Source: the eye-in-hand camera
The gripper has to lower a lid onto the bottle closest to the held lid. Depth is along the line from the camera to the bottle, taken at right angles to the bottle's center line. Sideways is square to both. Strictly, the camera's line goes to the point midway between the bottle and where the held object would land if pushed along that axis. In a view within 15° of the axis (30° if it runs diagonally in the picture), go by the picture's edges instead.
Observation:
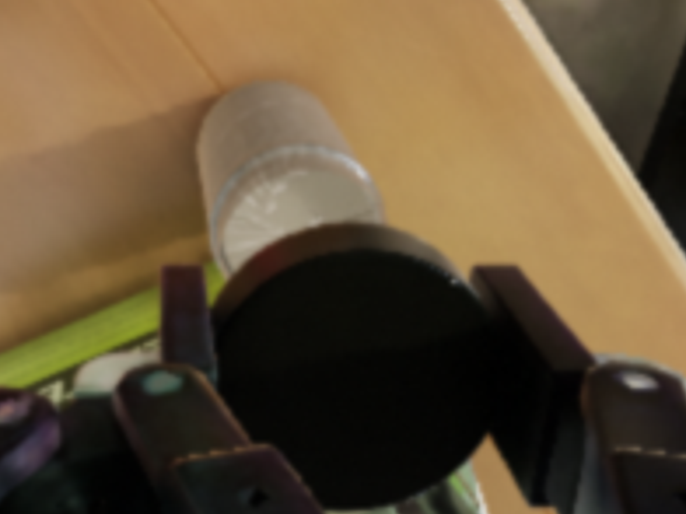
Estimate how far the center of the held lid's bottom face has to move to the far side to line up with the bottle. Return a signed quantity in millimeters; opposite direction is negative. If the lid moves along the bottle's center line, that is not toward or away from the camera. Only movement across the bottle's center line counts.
12.7
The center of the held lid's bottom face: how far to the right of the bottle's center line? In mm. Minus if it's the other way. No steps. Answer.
-0.5
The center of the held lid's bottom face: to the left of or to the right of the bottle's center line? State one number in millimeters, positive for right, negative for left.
-0.5
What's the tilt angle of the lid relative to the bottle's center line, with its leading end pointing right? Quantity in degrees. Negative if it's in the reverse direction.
0.2
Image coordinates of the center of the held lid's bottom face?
(340,352)
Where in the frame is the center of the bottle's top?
(299,234)
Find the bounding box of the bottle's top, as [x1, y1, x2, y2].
[222, 160, 376, 303]
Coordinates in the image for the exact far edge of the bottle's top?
(323,299)
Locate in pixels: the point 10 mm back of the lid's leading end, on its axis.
(352,383)
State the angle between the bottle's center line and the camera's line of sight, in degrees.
22.3°
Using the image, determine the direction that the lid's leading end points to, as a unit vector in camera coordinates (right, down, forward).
[0.01, -0.39, 0.92]
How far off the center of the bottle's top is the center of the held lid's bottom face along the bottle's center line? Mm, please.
83.9 mm
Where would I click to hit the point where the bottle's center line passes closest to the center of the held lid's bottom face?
(367,415)
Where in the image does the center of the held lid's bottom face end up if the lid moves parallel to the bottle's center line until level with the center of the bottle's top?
(279,188)
